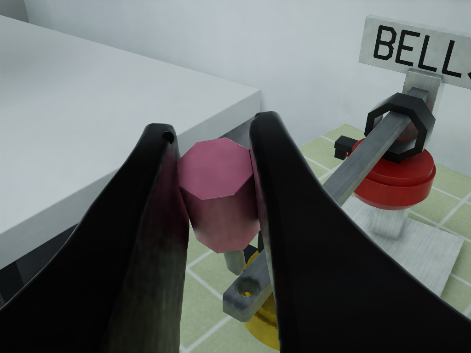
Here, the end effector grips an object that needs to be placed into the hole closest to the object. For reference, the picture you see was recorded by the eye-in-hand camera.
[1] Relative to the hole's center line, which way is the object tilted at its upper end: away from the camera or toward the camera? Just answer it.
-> Toward
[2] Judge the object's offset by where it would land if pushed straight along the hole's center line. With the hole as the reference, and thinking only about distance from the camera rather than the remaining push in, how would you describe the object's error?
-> Closer to the camera than the target
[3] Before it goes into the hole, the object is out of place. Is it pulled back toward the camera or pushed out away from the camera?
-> Pulled back
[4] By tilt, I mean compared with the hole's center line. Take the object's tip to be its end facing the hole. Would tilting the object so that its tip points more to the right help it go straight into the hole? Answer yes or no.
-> no
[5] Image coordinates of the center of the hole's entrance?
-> [247, 286]
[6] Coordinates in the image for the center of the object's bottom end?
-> [238, 272]
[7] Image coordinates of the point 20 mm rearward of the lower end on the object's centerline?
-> [230, 236]
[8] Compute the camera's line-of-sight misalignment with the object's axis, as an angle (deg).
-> 26
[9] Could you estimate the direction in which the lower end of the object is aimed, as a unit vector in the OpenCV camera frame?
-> [0.10, 0.60, 0.80]
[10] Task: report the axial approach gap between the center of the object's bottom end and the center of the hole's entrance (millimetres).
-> 10.4
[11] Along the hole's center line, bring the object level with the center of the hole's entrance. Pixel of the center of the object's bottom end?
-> [237, 297]
